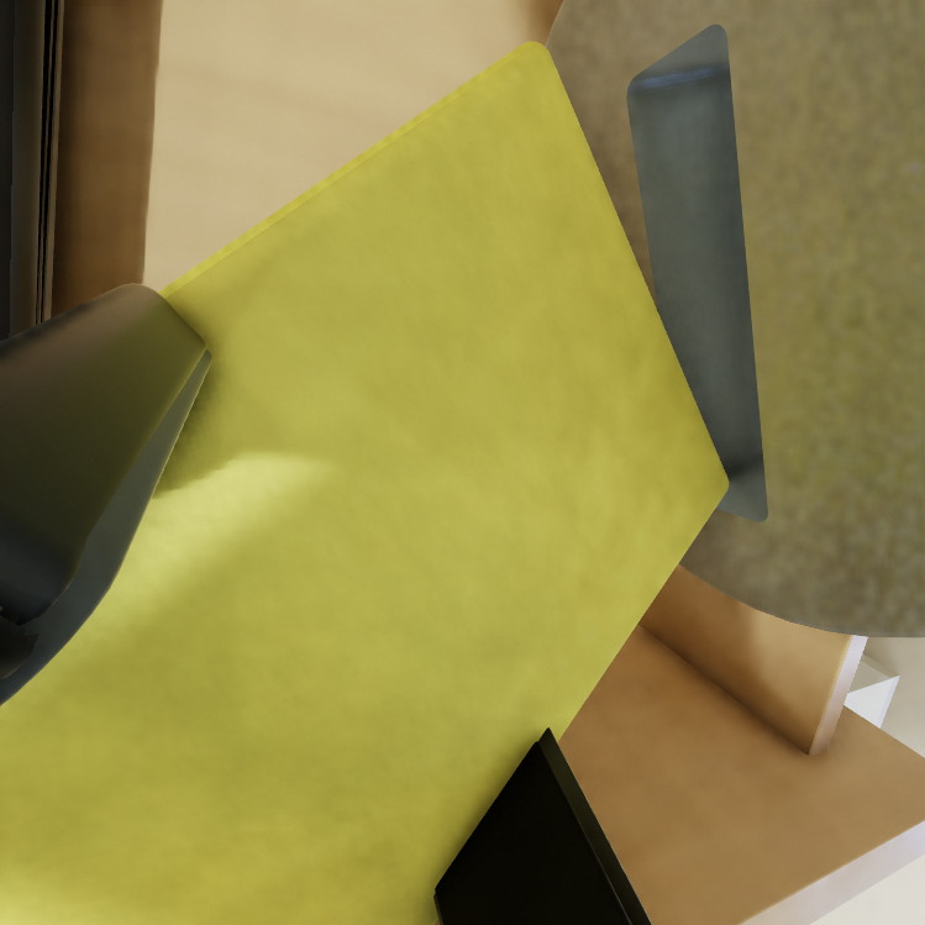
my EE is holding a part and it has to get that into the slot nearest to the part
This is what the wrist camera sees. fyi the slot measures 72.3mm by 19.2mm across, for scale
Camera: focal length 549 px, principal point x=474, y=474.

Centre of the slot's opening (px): x=700, y=313
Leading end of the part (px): x=614, y=313
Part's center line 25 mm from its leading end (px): x=514, y=421
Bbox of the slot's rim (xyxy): [623, 16, 771, 526]
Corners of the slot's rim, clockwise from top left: x=623, y=82, x=725, y=16, x=771, y=526, x=685, y=498
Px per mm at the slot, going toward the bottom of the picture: 6.3
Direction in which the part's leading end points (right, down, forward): [0.63, -0.69, 0.35]
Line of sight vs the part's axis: 49°
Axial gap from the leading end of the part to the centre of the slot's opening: 15.1 mm
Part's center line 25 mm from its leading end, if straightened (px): x=470, y=363
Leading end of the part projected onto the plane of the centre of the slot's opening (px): x=688, y=287
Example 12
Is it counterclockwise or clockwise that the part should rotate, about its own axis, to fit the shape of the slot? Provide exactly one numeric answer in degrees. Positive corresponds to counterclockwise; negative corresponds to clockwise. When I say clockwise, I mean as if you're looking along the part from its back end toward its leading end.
+1
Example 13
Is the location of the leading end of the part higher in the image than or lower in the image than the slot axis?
Higher
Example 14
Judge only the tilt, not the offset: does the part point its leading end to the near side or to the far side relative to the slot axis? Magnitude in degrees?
Far side, 7°
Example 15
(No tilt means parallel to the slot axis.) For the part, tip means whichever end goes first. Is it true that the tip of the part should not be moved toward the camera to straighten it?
No
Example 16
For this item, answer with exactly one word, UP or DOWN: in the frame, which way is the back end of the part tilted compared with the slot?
DOWN
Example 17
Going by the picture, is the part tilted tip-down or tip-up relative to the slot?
tip-up
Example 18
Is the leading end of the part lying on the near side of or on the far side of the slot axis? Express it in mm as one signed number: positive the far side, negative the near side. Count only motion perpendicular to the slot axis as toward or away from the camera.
+1.1
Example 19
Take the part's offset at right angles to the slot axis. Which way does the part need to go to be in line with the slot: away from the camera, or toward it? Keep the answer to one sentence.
It needs to go toward the camera.
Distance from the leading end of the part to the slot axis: 4.6 mm
